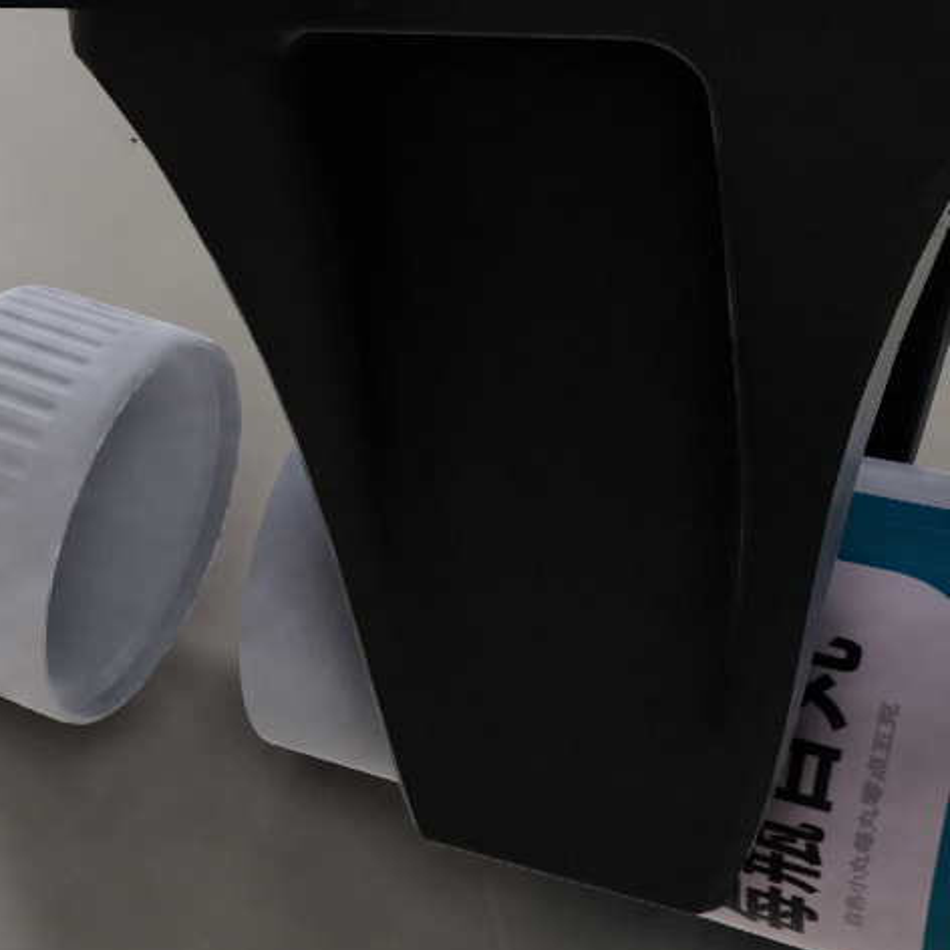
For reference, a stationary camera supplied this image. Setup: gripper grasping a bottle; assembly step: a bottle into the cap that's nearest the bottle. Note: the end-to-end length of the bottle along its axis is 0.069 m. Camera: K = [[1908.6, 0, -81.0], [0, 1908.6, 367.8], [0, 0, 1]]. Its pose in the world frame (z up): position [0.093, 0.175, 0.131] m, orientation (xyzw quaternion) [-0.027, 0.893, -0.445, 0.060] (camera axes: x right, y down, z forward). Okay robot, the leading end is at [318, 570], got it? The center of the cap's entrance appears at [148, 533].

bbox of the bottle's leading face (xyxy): [239, 395, 386, 743]
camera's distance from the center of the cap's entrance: 16.8 cm
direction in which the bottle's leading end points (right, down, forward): [-0.82, -0.18, 0.54]
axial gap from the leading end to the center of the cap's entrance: 13 mm
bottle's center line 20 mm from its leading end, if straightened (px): [544, 653]
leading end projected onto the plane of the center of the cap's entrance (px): [182, 520]

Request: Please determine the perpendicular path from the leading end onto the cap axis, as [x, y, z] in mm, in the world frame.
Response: [2.9, 5.4, 3.2]

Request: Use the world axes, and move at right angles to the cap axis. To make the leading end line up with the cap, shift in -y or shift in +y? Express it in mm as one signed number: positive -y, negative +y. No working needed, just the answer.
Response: -5

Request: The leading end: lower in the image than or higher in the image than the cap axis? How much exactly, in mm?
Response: 2 mm higher

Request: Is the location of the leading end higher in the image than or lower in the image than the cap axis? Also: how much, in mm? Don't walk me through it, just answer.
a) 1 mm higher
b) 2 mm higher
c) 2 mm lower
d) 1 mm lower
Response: b

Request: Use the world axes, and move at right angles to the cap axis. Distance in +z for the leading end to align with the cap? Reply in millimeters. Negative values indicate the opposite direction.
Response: 3

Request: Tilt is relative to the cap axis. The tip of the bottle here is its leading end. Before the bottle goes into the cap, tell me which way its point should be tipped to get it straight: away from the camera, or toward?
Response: Toward

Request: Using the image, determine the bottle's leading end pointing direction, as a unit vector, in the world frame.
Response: [0.88, -0.45, -0.11]

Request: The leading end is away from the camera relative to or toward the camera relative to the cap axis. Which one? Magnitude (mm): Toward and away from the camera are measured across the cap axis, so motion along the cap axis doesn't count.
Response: 7 mm away

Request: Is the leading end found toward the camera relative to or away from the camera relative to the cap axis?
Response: away

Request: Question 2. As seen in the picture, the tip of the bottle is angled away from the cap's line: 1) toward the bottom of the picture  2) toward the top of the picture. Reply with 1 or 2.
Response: 1

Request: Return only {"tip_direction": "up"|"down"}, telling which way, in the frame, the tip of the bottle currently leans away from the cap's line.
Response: {"tip_direction": "down"}
